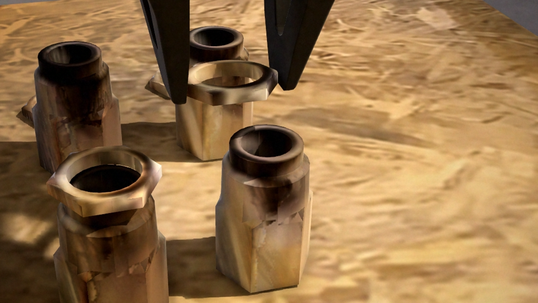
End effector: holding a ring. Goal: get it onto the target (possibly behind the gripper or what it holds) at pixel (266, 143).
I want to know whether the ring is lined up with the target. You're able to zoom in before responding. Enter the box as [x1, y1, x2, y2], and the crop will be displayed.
[100, 0, 320, 220]
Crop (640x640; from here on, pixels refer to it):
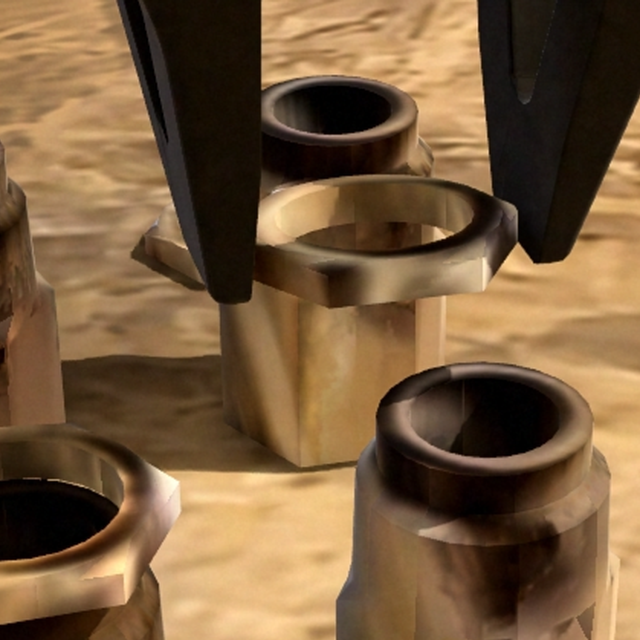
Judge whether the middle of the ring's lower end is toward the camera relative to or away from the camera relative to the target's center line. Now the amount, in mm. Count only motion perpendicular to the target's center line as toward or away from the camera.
Away, 8.9 mm
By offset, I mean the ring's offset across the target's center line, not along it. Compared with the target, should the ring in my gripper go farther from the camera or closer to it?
It should go closer to the camera.
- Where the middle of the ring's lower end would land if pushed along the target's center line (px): [375, 368]
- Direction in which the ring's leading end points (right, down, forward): [0.01, 0.91, 0.42]
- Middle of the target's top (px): [484, 417]
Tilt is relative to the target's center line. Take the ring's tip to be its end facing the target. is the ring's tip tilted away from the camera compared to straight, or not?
no
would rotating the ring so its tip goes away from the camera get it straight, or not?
yes
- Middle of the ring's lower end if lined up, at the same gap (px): [488, 300]
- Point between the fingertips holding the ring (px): [377, 257]
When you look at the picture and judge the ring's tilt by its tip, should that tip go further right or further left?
The tip should go further left.
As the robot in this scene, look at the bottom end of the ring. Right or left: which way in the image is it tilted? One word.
right
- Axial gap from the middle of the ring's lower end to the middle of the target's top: 12.9 mm
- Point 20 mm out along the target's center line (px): [490, 232]
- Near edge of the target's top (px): [486, 477]
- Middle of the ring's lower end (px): [376, 254]
